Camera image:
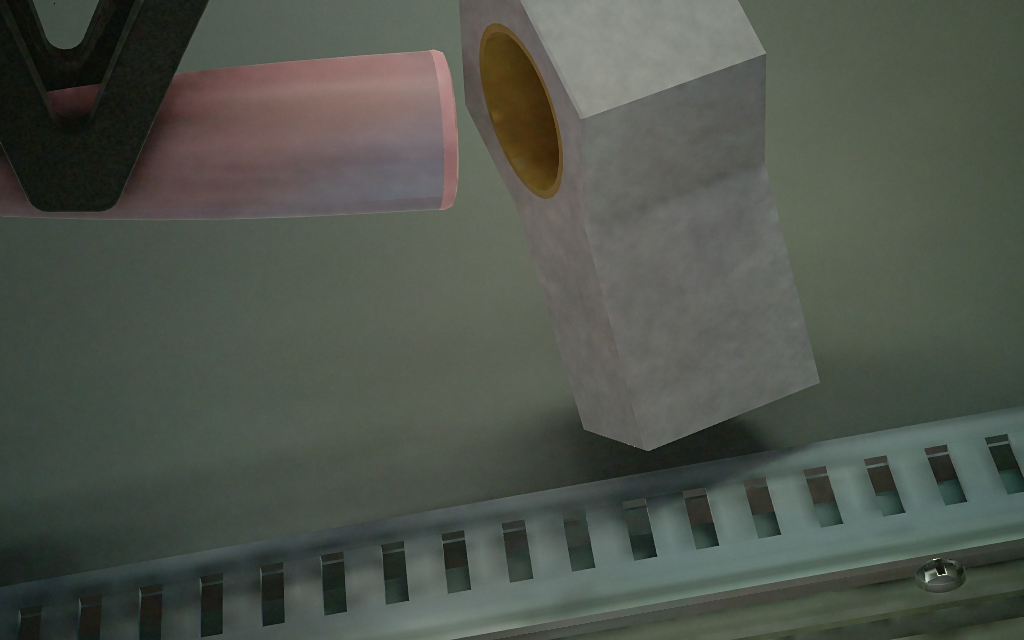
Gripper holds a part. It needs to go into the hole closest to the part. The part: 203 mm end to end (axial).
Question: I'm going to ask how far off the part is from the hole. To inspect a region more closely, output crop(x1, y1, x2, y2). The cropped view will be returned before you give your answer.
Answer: crop(110, 0, 650, 540)
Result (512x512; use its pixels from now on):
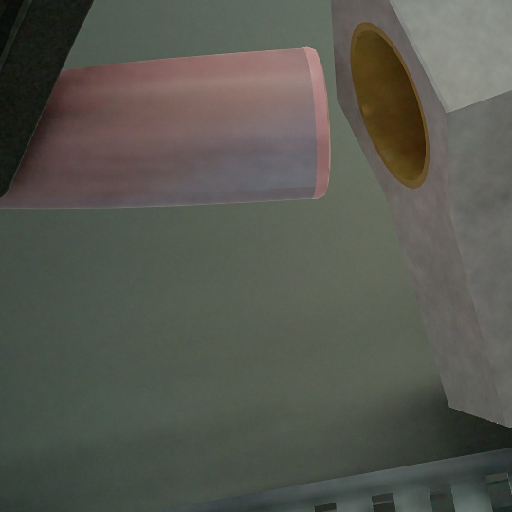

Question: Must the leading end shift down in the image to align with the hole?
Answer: yes

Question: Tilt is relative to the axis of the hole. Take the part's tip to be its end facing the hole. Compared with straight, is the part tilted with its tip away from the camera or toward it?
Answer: It's tilted with its tip toward the camera.

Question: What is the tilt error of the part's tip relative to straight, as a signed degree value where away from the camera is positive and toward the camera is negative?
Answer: -10°

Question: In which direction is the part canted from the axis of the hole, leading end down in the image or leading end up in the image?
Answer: down

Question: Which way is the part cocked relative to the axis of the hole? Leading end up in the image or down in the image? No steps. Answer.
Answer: down

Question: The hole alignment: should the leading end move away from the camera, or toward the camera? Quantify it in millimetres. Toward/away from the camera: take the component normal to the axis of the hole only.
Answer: 0 mm

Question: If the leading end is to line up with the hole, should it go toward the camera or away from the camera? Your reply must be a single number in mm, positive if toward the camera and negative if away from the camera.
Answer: 0
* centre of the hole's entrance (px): [389, 105]
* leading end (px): [324, 124]
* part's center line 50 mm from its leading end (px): [52, 129]
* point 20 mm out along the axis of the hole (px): [293, 139]
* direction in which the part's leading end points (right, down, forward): [0.98, -0.03, 0.17]
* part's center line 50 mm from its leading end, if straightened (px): [76, 212]
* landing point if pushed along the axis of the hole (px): [388, 102]
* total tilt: 21°
